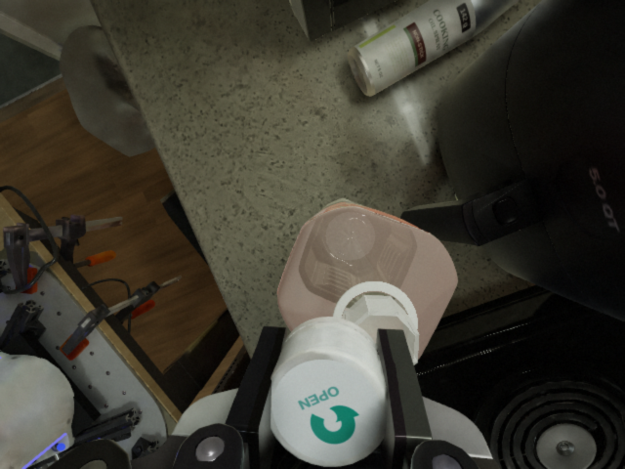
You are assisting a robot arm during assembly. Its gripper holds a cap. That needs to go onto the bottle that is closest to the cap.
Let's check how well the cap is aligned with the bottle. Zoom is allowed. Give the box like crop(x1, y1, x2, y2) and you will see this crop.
crop(220, 199, 490, 469)
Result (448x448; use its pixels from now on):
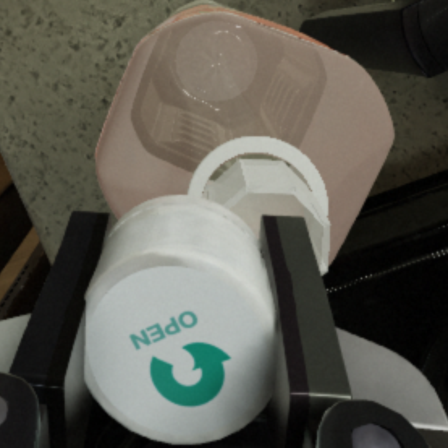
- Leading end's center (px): [183, 276]
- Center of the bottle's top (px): [268, 243]
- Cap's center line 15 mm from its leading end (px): [181, 324]
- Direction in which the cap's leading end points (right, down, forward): [0.07, -0.10, 0.99]
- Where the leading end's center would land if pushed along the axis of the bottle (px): [184, 252]
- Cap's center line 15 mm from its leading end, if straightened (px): [180, 325]
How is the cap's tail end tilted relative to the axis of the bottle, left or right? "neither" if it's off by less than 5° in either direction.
neither
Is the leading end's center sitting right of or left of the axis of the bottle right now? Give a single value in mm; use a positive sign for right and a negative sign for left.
-16.7
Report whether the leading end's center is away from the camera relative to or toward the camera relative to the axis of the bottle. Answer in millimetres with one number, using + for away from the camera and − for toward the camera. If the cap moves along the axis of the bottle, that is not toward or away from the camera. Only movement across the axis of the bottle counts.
0.6
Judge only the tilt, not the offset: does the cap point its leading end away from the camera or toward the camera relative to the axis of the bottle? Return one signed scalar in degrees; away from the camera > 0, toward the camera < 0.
1
